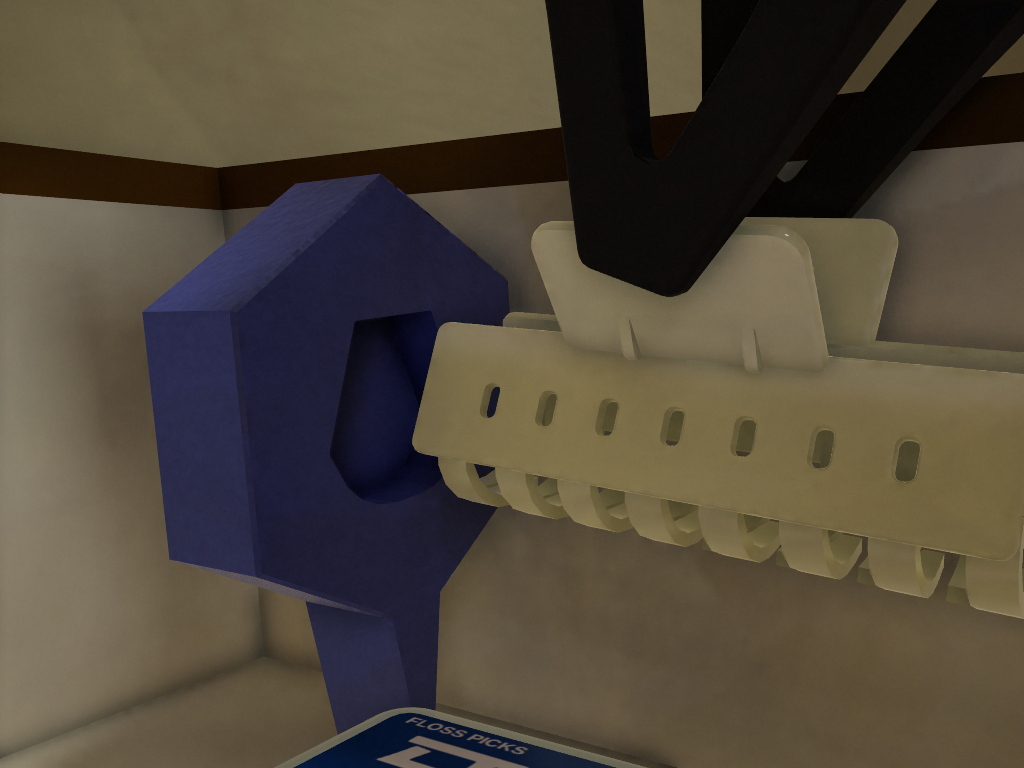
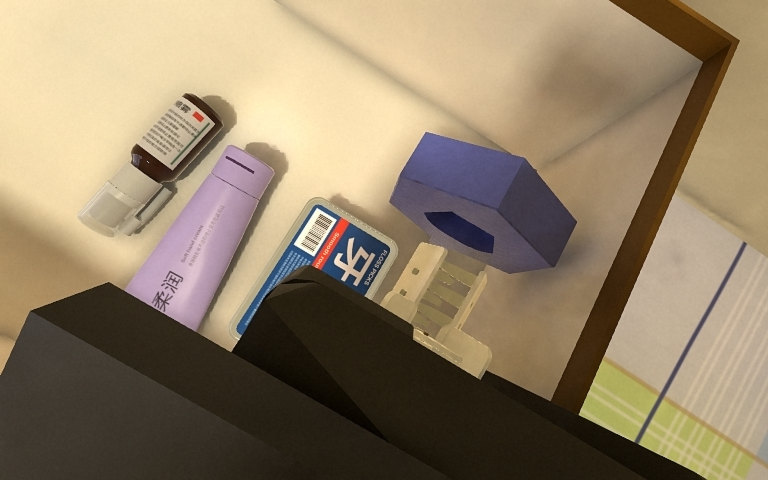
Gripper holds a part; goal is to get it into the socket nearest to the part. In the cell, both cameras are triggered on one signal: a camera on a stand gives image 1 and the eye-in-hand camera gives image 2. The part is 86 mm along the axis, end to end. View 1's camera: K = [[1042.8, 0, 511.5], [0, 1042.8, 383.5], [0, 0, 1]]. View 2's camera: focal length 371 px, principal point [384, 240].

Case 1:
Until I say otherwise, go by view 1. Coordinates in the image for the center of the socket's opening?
[401, 407]

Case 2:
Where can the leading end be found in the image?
[473, 404]

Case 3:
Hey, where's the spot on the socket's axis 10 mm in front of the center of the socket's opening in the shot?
[447, 410]

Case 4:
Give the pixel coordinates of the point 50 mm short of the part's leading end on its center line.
[757, 445]

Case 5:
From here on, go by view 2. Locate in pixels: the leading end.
[456, 260]

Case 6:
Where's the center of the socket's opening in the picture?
[461, 231]

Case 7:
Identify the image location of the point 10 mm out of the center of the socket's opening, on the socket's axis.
[450, 251]

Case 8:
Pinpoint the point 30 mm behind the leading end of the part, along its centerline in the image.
[421, 322]

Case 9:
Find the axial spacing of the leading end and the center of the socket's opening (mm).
12.1 mm

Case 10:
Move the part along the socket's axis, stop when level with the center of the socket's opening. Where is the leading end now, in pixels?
[470, 236]

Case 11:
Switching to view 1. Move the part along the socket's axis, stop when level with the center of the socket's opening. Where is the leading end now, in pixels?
[418, 401]

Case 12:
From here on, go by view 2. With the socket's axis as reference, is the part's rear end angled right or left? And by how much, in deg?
Left, 1 deg

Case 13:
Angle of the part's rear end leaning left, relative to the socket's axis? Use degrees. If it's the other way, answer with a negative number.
+1

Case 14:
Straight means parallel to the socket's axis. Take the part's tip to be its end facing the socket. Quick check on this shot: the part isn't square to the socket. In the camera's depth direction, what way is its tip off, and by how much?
Toward the camera, 4°

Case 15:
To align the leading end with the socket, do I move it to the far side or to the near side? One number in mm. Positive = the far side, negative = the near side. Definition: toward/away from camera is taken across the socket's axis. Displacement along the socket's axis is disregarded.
-0.4

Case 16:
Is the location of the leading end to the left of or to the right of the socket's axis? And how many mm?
Right, 4.4 mm

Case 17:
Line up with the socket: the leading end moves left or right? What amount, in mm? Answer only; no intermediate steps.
Left, 4.4 mm

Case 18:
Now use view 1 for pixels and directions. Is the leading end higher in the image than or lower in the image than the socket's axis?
Higher
